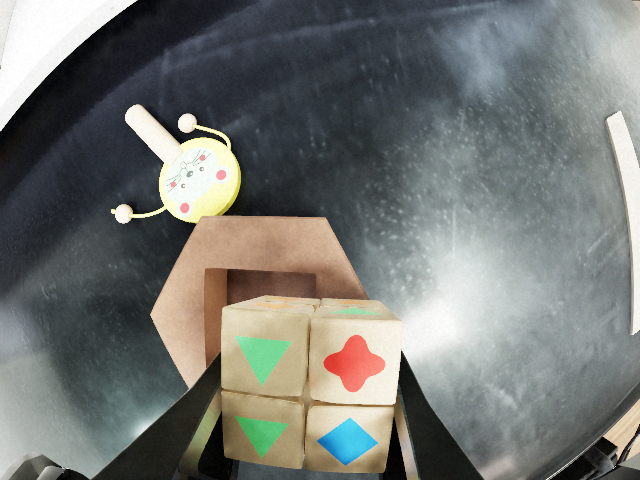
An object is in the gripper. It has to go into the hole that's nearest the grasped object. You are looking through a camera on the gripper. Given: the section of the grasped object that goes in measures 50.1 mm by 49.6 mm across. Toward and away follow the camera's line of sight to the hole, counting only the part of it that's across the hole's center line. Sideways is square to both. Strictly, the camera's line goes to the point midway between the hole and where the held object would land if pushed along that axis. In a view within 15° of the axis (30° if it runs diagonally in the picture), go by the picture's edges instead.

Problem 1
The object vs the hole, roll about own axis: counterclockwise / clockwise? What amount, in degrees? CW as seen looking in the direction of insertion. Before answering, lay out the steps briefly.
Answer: Across its leading end, its midline runs from (262, 349) to (375, 356)
Matched to the hole, that would run from (262, 349) to (376, 355)
So it's rolled about 1° clockwise
So: Clockwise, 1°

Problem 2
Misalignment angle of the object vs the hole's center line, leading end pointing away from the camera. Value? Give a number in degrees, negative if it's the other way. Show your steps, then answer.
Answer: If it were straight, the object would be seen about 19° from end-on
It's seen about 17° from end-on
Its back end leans 19 - 17 = 2° toward the camera, so its leading end points away from the camera
So: 2

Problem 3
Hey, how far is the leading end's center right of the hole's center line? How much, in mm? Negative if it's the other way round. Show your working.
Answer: Leading end at (318, 354), hole at (256, 328)
Gap along the axis ≈ 5.6 mm
Pushed straight in, it lands at (319, 350)
Its miss has a component of 64.8 px right
Scale that way ≈ 2.24 px/mm
Offset = 64.8 / 2.24 = 28.9 mm
So: 28.9
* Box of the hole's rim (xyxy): [204, 267, 316, 386]
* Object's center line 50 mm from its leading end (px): (305, 403)
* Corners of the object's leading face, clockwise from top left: (264, 293), (380, 300), (370, 407), (261, 399)
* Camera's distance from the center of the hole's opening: 14.2 cm
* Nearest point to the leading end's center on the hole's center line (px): (253, 331)
